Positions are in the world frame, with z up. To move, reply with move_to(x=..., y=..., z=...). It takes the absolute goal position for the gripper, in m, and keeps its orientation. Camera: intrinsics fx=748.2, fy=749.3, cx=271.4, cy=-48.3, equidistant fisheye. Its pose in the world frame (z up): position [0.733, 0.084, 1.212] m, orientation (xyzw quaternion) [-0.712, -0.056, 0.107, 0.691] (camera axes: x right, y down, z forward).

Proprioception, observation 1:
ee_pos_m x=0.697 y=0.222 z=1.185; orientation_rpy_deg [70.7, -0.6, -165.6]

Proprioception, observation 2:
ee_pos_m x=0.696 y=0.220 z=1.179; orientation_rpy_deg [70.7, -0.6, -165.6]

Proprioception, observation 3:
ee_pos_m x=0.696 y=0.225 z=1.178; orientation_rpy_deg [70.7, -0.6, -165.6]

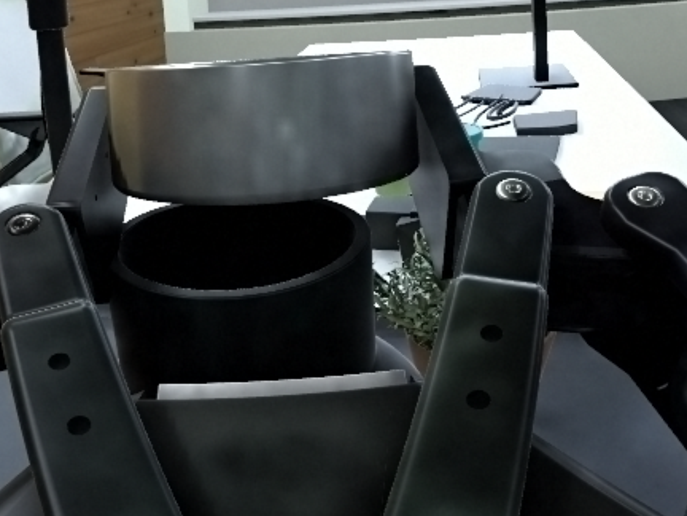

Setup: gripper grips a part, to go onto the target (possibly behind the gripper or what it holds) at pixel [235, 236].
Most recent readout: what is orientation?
[70.7, -0.6, -165.6]
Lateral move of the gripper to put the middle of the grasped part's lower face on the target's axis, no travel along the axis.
move_to(x=0.691, y=0.218, z=1.178)
